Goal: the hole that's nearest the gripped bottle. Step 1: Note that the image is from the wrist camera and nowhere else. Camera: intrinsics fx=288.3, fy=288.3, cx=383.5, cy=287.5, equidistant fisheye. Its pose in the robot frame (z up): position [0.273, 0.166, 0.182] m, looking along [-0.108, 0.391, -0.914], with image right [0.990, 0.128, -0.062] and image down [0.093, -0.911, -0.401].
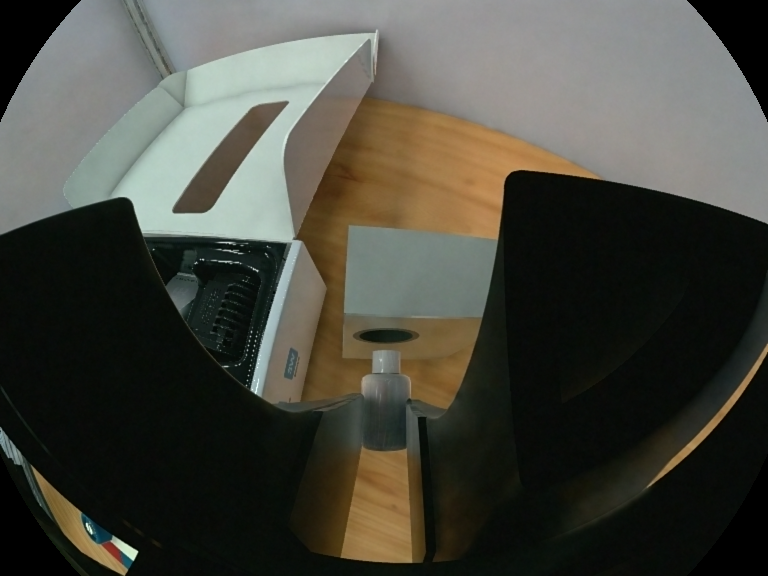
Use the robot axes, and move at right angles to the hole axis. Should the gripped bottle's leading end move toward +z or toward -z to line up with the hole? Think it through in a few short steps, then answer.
Move to the right ≈ 0.0 mm, along [0.99, 0.14, -0.05]
Move further from the camera ≈ -4.0 mm, along [-0.05, -0.01, -1.00]
z: 0.0 × -0.05 + -4.0 × -1.0 = 4.0 mm
Final answer: +z
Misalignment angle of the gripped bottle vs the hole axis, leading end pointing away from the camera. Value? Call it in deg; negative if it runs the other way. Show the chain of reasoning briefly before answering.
If it were straight, the gripped bottle would be seen about 79° from end-on
It's seen about 83° from end-on
Its tail end leans 83 - 79 = 4° further from the camera, so its leading end points nearer to the camera
Final answer: -4
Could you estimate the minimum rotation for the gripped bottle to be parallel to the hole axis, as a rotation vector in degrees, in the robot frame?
[-4, 0, 1]
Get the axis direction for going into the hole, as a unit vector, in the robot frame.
[-0.14, 0.99, 0.00]
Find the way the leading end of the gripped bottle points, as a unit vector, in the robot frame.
[-0.12, 0.99, 0.06]
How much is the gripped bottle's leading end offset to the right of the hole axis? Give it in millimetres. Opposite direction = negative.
0.0
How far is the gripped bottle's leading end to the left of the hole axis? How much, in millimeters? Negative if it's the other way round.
0.0
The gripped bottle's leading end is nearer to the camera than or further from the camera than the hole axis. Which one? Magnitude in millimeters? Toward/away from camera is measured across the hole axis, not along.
Further, 4.0 mm
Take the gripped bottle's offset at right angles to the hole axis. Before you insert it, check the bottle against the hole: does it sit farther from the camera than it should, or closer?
Farther
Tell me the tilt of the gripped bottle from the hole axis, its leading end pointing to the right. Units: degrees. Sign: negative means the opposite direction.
1
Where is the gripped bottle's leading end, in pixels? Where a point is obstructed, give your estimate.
(386, 351)
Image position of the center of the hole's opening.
(386, 336)
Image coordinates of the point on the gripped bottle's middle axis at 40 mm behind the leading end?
(385, 444)
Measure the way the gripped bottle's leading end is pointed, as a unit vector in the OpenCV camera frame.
[0.01, -0.94, 0.34]
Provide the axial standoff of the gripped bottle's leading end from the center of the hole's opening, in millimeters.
5.7 mm
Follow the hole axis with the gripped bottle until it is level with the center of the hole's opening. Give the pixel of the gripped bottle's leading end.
(386, 338)
